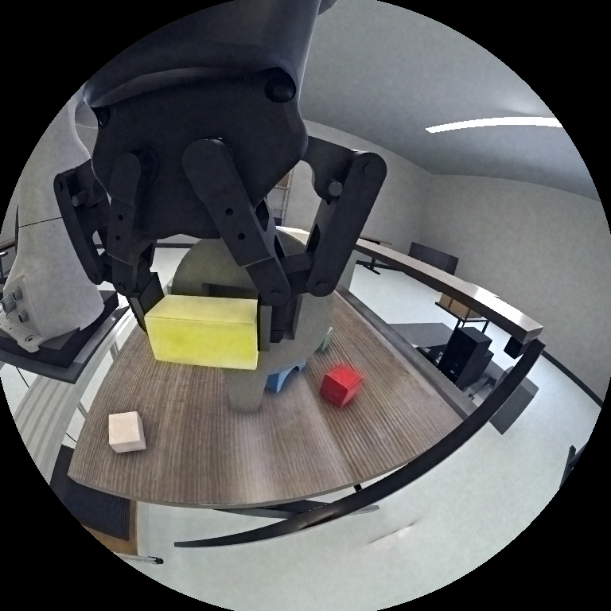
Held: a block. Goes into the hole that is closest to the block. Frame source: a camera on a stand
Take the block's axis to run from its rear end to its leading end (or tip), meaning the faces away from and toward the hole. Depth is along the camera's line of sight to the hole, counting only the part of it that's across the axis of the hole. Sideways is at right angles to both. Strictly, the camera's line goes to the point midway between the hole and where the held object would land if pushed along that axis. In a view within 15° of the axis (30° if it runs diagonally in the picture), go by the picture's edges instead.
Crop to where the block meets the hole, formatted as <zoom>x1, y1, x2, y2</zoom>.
<zoom>100, 210, 350, 460</zoom>
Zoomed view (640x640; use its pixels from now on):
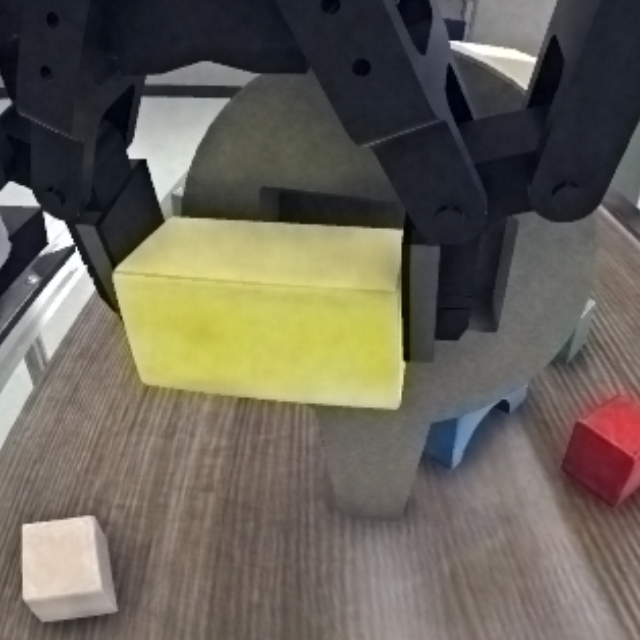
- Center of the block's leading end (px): (289, 275)
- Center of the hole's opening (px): (382, 264)
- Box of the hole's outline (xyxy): [259, 185, 520, 333]
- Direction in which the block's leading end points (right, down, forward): [-0.13, -0.44, 0.89]
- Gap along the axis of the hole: 0.0079 m
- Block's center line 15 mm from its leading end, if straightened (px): (272, 308)

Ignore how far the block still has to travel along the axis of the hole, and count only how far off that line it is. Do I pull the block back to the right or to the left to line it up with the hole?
right

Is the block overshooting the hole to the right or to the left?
left

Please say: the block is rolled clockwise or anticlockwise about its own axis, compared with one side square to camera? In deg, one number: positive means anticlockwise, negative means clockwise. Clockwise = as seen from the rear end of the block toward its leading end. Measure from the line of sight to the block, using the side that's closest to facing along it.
28

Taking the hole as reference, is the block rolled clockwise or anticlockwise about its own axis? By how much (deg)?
4 deg anticlockwise

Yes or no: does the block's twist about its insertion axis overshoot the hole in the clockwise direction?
No
